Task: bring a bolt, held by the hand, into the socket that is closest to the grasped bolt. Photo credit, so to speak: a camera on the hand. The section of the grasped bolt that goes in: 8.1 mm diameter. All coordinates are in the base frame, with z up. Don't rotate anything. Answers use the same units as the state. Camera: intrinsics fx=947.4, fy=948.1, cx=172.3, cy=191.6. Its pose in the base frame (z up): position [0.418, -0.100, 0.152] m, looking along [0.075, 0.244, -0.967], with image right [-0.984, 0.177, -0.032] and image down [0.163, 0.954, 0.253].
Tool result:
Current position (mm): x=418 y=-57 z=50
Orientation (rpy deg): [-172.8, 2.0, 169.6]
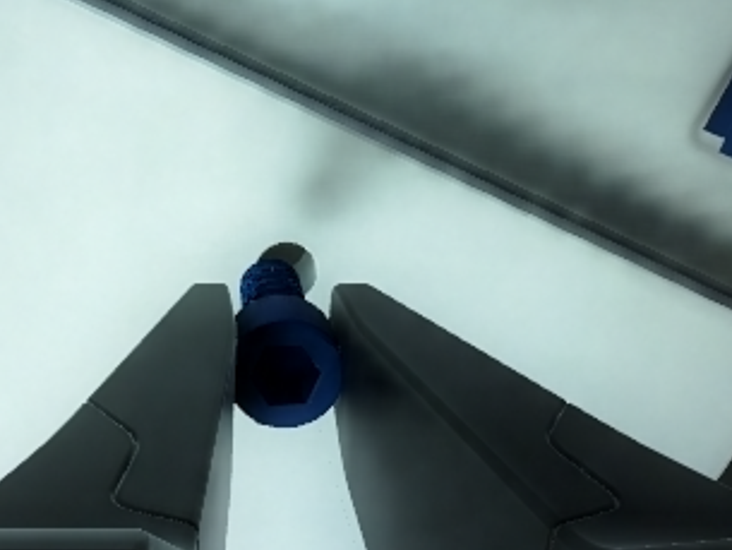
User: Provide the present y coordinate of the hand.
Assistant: -57

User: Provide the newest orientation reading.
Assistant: [-172.8, 2.0, 169.6]

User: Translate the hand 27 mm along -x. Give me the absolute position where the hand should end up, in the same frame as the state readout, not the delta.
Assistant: x=391 y=-57 z=50
